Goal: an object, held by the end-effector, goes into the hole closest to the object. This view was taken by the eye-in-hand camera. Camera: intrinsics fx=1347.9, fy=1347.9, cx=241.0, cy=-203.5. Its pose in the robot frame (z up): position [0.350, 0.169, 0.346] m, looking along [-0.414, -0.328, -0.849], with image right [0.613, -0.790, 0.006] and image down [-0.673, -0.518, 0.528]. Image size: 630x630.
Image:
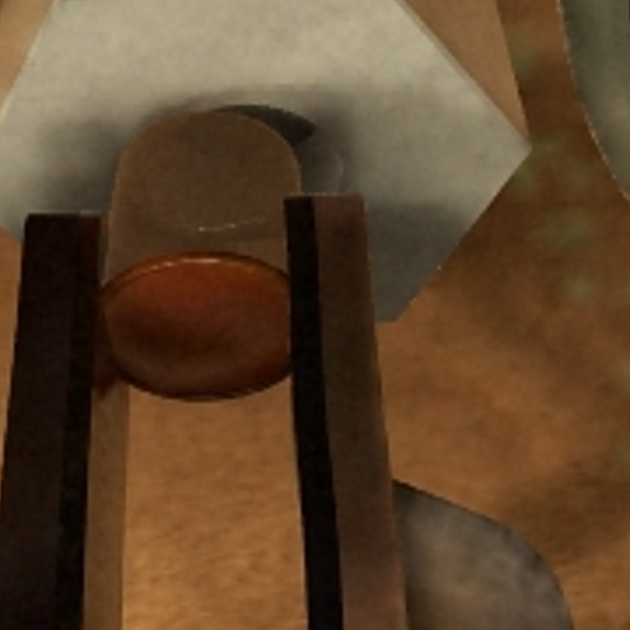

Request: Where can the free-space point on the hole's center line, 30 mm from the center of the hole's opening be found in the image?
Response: [246, 453]
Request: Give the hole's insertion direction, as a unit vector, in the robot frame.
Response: [0.00, 0.00, -1.00]
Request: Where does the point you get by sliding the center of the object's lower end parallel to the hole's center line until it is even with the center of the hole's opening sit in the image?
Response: [208, 158]
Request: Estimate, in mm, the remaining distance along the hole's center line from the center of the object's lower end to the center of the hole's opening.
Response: 1.6 mm
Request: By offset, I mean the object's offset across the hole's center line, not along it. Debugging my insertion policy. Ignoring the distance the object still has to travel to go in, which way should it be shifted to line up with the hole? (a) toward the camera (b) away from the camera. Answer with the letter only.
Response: b
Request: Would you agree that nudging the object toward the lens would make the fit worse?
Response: Yes
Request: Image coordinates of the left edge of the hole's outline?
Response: [144, 175]
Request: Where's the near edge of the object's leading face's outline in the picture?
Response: [208, 104]
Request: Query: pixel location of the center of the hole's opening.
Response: [243, 175]
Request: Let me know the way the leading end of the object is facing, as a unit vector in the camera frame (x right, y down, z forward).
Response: [0.00, -0.54, 0.84]
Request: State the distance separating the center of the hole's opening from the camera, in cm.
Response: 14.3 cm
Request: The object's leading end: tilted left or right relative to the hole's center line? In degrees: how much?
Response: Right, 1°
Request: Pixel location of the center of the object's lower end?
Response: [208, 170]
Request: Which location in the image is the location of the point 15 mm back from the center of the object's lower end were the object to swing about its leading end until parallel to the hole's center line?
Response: [206, 297]
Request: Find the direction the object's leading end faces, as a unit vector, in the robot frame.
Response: [0.02, 0.00, -1.00]
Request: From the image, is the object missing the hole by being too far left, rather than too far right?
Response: Yes
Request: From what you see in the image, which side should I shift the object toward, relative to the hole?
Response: The right
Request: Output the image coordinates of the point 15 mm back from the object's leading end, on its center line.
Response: [204, 298]
